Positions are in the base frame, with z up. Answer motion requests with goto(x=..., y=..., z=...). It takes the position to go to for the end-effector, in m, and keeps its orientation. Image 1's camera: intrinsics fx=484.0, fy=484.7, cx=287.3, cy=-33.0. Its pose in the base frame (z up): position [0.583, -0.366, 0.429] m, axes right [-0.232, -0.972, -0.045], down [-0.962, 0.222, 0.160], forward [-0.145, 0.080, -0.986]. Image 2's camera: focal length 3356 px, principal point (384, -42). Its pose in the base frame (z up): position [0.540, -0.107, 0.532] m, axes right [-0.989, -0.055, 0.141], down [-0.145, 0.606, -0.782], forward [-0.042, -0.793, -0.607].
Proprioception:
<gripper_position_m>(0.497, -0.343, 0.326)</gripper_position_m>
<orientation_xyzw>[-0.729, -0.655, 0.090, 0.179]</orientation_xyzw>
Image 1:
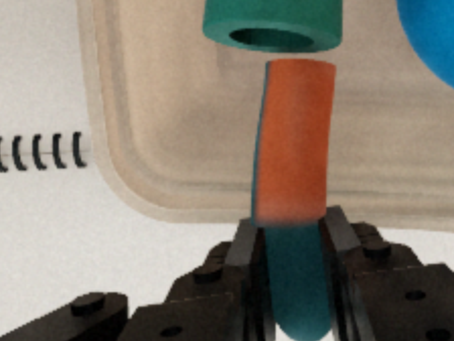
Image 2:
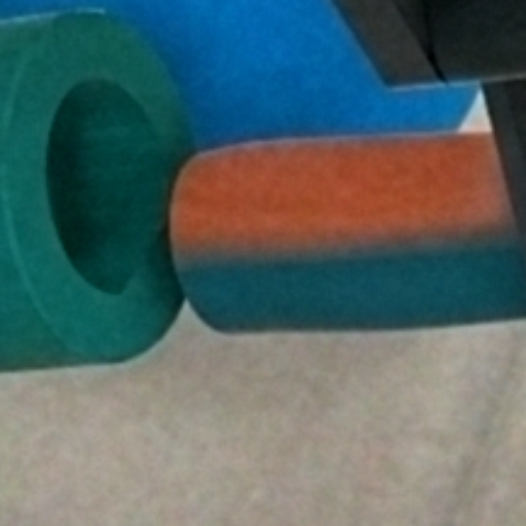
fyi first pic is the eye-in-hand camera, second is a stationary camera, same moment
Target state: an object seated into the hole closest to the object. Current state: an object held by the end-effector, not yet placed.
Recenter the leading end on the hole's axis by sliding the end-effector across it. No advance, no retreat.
goto(x=0.506, y=-0.338, z=0.337)
